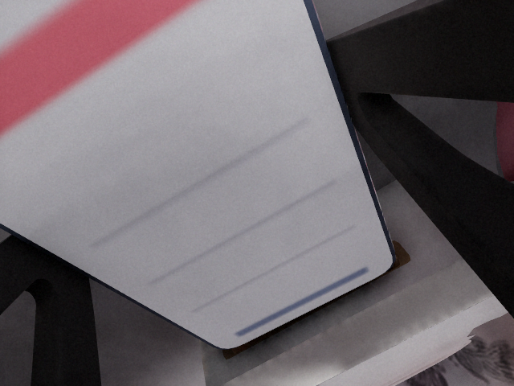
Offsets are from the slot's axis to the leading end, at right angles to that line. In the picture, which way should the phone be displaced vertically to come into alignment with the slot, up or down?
Up

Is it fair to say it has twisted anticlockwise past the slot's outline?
No

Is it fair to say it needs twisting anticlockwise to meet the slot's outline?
Yes
